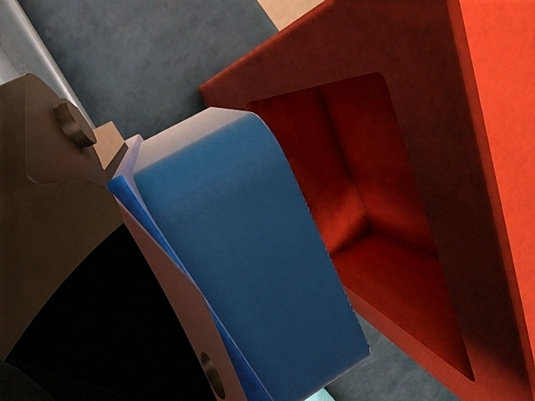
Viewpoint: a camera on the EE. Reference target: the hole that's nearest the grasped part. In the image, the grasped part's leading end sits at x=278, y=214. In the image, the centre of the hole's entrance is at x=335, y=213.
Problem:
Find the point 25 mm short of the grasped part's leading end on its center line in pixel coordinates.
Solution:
x=193, y=263
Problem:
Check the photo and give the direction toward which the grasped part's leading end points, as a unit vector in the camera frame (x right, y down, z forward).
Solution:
[0.86, -0.49, 0.14]
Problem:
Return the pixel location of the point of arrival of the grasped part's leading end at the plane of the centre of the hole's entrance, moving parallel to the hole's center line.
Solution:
x=315, y=192
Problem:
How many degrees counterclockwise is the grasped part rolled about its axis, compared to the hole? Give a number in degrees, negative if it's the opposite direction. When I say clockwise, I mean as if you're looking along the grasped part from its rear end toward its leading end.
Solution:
-3
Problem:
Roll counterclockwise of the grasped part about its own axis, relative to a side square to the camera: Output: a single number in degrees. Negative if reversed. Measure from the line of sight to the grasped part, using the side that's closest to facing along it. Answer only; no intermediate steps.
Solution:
-26
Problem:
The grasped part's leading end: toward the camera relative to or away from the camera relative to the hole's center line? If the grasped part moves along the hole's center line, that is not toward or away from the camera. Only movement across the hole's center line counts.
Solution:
Away
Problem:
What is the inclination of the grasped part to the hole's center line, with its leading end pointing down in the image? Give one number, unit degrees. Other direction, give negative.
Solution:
1
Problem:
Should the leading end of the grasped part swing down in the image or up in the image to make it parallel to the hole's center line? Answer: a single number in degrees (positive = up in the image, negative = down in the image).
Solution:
1
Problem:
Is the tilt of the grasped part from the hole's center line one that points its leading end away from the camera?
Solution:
No
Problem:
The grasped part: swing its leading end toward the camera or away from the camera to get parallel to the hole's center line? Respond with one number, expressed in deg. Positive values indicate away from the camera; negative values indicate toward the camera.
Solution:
4
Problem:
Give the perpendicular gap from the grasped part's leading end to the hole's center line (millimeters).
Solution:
8 mm
